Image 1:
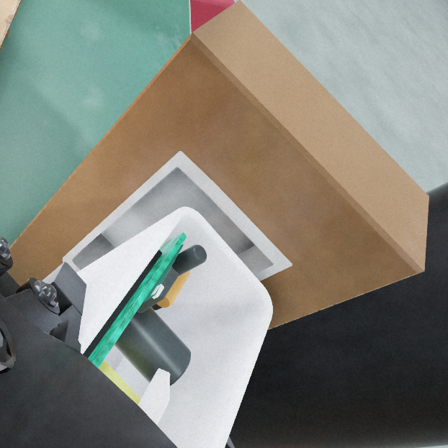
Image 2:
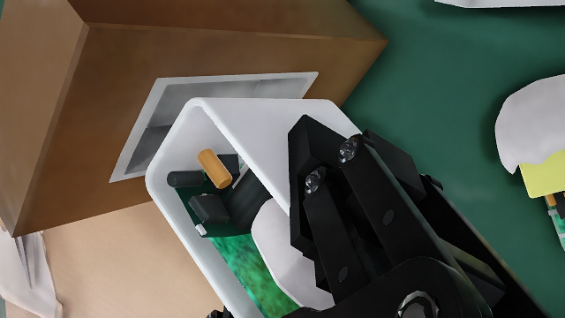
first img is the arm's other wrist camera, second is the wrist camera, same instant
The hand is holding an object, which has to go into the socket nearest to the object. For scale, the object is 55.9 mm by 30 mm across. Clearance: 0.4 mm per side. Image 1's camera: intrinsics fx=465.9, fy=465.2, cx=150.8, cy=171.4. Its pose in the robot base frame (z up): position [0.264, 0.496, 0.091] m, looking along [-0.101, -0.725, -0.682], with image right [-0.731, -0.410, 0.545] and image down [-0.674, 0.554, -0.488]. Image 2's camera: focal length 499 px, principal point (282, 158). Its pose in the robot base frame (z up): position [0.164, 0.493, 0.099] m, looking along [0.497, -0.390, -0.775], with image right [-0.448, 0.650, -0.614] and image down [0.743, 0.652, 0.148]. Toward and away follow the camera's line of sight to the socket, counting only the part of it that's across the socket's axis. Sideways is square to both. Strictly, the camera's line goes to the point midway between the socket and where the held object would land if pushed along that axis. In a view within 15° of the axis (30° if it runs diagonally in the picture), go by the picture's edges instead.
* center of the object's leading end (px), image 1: (154, 288)
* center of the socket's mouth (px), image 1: (157, 261)
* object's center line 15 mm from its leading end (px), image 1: (124, 332)
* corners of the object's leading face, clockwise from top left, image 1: (64, 281), (191, 202), (274, 296), (127, 349)
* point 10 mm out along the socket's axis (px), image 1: (138, 287)
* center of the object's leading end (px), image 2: (243, 131)
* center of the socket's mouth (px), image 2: (225, 121)
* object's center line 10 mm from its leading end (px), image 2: (264, 157)
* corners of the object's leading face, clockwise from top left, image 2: (190, 92), (323, 96), (277, 157), (141, 176)
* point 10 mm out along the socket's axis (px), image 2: (245, 145)
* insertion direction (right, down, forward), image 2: [-0.61, -0.71, 0.35]
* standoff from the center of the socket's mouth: 7 mm
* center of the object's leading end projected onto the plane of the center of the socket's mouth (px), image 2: (227, 113)
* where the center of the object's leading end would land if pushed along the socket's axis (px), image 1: (167, 268)

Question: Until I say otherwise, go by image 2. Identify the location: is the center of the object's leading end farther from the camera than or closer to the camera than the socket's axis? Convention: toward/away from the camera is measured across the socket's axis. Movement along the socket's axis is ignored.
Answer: closer

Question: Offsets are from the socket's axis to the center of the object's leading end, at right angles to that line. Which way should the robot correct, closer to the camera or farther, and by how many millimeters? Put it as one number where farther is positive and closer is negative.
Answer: +3 mm

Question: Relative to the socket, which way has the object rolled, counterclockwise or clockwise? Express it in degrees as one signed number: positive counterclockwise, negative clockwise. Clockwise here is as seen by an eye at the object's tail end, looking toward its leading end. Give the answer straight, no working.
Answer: -4.3

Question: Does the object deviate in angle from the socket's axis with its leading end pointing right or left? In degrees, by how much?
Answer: 0.7° right

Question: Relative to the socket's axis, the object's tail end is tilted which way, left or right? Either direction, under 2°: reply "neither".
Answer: neither

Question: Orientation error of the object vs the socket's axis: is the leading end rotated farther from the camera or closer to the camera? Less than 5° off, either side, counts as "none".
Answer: none

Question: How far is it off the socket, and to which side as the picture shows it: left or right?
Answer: 2 mm to the right

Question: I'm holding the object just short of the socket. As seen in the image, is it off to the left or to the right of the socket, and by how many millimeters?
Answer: To the right, 2 mm

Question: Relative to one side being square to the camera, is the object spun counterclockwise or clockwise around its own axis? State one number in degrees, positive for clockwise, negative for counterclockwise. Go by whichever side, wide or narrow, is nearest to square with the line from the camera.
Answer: -32.5

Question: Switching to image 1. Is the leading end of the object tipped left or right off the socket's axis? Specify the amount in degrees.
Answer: 0.4° left
